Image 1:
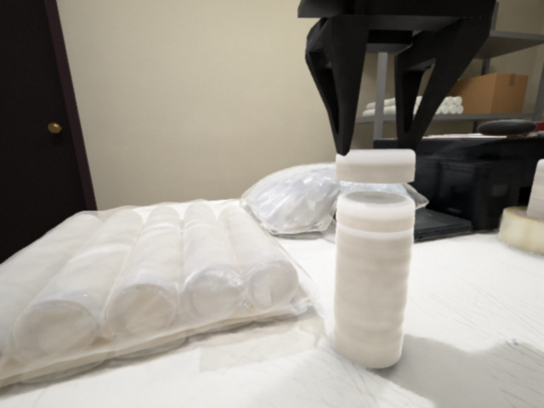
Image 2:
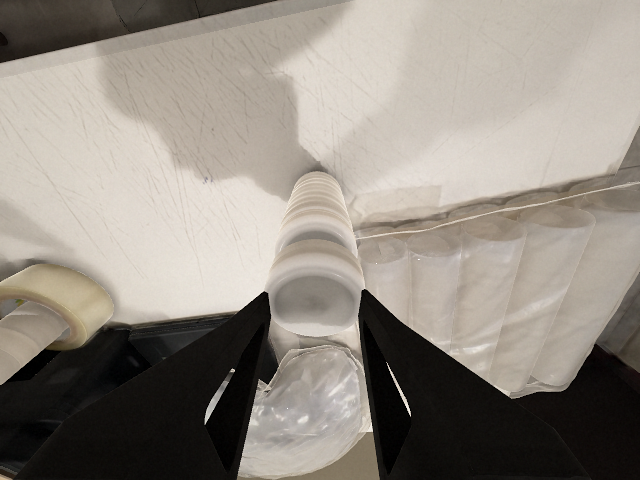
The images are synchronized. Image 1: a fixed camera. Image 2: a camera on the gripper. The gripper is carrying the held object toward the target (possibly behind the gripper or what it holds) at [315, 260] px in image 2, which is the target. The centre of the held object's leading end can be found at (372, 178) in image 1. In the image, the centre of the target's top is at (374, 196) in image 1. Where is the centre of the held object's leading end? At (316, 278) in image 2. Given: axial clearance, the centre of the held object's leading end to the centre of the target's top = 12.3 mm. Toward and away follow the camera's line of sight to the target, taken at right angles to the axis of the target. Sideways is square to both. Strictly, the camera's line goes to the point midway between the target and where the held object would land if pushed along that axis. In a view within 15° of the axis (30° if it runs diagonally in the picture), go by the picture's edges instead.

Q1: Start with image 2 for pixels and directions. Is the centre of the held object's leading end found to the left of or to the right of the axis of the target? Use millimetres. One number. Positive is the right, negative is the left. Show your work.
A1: Leading end at (316, 278), target at (315, 260)
Gap along the axis ≈ 12.3 mm
Pushed straight on, it lands at (316, 266)
Its miss has a component of 0.5 px to the right
Scale that way ≈ 1.61 px/mm
Offset = 0.5 / 1.61 = 0.3 mm
So: +0.3
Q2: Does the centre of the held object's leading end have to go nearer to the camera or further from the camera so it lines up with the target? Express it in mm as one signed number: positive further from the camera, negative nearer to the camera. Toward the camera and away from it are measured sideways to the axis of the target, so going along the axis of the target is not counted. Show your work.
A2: Image 2: leading end at (316, 278), target at (315, 260)
Image 1: leading end at (372, 178), target at (374, 196)
Let g be the gap along the axis, d the offset away from image 2's camera, and s the offset to the right in image 2
s ≈ 0.3 mm
In image 2 it looks 10.8 mm out along the axis: 0.56 g + 0.83 d = 10.8
In image 1 it looks 12.9 mm out along the axis: 0.98 g + 0.19 d - 0.09 s = 12.9
Solving: g = 12.3 mm, d = 4.7 mm
So: -4.7
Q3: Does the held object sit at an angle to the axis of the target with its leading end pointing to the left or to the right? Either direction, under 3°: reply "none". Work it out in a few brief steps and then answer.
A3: Leading end at (316, 278)
20 mm back along its center line: (314, 305)
If it were straight, that would be at (315, 304)
The difference has a component of 0.9 px to the left
At about 2.0 px/mm, that's 0.9 / 2.0 = 0.4 mm
Its tail end leans asin(0.4 / 20) = 1° that way, so its leading end points to the right
So: none
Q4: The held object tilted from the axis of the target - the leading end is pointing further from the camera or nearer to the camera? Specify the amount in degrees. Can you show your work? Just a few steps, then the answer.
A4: If it were straight, the held object would be seen about 39° from end-on
It's seen about 41° from end-on
Its tail end leans 41 - 39 = 2° further from the camera, so its leading end points nearer to the camera
So: Nearer, 2°
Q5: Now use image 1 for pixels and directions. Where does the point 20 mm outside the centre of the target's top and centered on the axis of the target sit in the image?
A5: (376, 168)
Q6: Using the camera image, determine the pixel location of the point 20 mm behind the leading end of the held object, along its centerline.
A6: (374, 150)
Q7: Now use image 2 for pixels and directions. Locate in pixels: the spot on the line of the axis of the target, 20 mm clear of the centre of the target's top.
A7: (315, 281)
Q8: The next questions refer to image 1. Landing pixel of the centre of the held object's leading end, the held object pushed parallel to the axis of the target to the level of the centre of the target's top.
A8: (371, 195)
